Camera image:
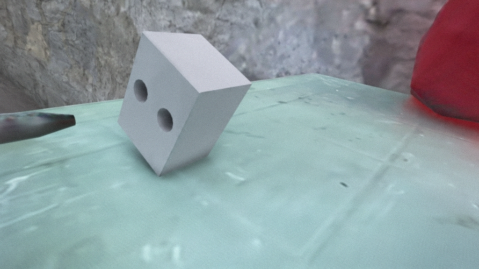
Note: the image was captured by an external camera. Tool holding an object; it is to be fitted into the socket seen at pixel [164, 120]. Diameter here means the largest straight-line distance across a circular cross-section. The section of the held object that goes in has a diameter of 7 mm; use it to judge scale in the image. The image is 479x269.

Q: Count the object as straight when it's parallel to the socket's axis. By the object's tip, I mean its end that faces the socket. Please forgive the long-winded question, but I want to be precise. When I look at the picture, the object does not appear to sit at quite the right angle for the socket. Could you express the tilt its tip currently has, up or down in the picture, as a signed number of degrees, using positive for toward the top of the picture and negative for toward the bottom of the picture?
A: -5°

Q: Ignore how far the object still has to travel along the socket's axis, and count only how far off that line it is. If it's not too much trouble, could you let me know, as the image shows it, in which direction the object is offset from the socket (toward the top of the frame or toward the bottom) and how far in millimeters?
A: Toward the top of the frame, 5.9 mm

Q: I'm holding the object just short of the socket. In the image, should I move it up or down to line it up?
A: down

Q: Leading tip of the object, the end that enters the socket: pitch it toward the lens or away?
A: Away

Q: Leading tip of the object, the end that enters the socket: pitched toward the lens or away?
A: Toward the lens

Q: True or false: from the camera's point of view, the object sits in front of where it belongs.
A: True

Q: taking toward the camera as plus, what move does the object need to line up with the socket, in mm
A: -6.2 mm
